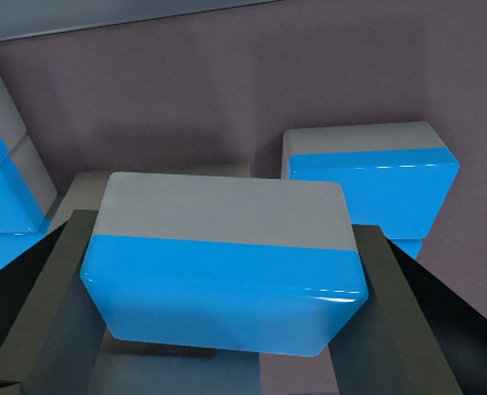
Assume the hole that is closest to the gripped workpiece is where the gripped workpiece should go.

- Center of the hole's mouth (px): (130, 307)
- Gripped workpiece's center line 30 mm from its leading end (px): (219, 240)
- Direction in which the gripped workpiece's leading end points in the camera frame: [0.04, 0.64, 0.77]
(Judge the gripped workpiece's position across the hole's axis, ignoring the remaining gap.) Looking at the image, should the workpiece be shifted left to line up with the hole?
Yes
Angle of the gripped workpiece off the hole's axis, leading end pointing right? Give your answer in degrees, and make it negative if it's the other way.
-4
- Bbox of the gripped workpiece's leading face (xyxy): [113, 251, 316, 359]
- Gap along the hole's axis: 7.1 mm
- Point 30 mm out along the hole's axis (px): (100, 243)
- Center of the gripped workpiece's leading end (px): (214, 299)
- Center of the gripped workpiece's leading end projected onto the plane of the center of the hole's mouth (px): (216, 313)
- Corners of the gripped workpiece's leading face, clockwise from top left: (132, 251), (303, 263), (316, 359), (113, 340)
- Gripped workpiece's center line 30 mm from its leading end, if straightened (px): (202, 224)
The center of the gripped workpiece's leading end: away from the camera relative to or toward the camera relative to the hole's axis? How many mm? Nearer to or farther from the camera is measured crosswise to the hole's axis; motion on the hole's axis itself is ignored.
Toward, 11.5 mm
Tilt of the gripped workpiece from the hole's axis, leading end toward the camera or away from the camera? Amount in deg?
Away, 10°
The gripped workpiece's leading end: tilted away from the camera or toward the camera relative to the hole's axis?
Away
